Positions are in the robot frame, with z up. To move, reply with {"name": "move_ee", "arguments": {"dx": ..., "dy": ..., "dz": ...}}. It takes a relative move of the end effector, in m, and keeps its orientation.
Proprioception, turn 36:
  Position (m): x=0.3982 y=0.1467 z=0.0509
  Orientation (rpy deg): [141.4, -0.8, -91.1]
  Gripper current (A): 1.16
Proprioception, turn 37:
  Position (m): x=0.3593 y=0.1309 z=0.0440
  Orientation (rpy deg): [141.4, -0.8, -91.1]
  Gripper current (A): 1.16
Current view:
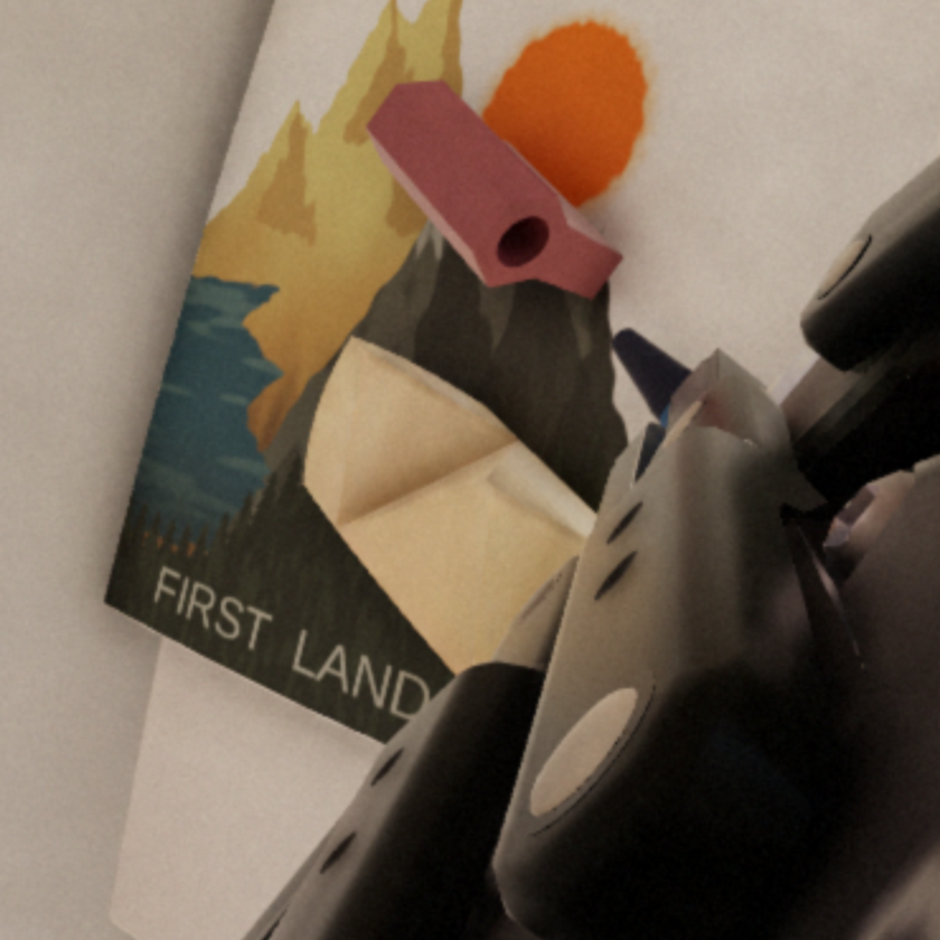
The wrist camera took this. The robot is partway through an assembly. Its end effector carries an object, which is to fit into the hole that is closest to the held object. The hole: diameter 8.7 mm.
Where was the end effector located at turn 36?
x=0.3982 y=0.1467 z=0.0509
